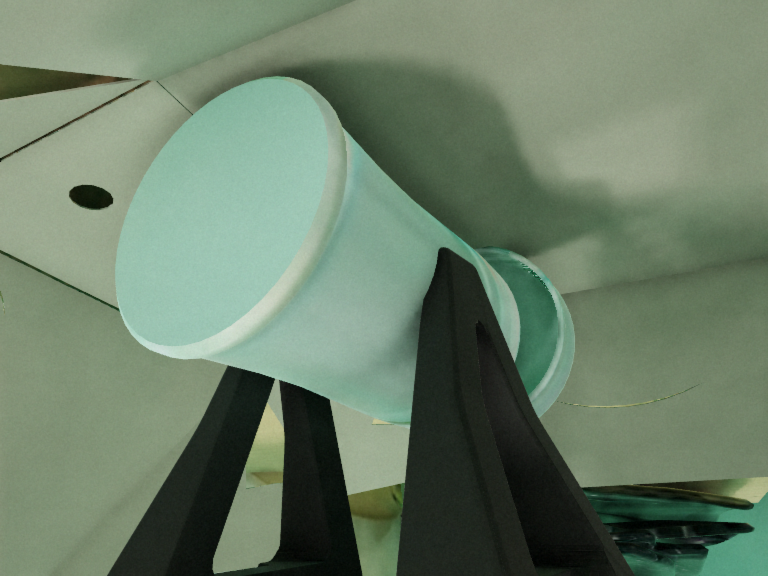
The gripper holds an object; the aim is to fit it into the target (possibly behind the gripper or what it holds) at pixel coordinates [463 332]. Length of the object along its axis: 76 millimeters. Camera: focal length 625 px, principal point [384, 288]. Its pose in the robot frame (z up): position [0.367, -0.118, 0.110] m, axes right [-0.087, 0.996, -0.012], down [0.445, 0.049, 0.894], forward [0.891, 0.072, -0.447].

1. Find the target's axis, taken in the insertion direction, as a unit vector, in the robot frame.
[0.87, 0.50, 0.00]
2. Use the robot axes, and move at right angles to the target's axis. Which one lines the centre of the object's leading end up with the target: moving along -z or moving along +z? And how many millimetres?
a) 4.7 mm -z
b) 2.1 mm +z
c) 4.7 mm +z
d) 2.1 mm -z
d
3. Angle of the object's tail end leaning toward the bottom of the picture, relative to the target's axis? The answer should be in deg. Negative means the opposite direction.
+2
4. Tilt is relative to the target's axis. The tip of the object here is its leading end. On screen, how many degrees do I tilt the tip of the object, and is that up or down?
2°, down
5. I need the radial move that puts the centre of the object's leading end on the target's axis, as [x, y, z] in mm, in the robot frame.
[-3.6, 6.1, -2.1]
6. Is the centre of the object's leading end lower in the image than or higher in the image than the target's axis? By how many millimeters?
Lower, 2.0 mm
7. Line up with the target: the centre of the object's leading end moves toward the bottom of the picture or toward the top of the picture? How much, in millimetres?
Up, 2.0 mm
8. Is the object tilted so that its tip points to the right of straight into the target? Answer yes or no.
yes
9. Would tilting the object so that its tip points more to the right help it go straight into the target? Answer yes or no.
no
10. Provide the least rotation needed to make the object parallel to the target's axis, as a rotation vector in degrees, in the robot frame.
[1, -2, -8]
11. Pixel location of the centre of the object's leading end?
[433, 339]
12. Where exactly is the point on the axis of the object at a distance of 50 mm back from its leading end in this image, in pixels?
[311, 265]
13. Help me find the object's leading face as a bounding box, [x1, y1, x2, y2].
[358, 255, 520, 431]
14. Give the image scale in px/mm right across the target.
3.7
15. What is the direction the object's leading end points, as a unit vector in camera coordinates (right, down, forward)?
[0.54, 0.35, 0.77]
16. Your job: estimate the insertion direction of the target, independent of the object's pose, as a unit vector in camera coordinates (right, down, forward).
[0.42, 0.41, 0.81]
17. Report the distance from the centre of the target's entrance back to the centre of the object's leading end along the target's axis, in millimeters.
3.5 mm
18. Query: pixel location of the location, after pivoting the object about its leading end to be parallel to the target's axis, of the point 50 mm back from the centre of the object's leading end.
[340, 250]
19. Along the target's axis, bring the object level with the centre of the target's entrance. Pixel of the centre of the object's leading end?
[438, 343]
